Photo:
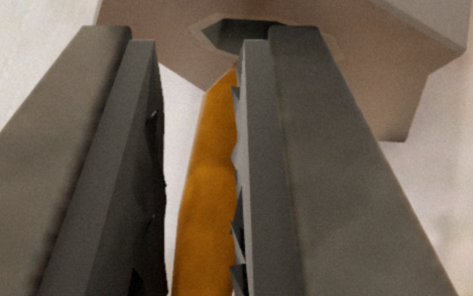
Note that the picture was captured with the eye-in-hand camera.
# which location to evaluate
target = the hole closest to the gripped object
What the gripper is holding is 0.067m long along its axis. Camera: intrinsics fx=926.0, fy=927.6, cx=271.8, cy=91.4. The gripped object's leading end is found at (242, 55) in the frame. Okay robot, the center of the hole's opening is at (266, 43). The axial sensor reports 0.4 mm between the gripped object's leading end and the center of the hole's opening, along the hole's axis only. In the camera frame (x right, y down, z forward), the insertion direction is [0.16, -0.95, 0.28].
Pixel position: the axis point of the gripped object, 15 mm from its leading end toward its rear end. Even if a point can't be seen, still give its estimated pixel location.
(217, 199)

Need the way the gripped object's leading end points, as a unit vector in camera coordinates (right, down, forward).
[0.14, -0.89, 0.44]

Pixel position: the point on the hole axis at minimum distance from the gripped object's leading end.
(266, 47)

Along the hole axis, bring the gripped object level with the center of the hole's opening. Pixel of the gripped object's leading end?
(243, 51)

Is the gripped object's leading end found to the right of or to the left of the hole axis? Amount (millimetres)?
2.1 mm left

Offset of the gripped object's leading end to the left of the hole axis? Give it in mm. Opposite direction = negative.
2.1

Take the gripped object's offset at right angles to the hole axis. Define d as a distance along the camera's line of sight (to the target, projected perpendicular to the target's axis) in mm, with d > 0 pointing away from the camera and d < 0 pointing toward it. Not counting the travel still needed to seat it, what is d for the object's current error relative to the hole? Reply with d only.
3.6

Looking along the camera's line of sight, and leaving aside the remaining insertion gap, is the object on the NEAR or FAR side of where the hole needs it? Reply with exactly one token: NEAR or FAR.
FAR

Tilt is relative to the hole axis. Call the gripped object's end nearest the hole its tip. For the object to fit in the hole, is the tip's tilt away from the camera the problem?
Yes
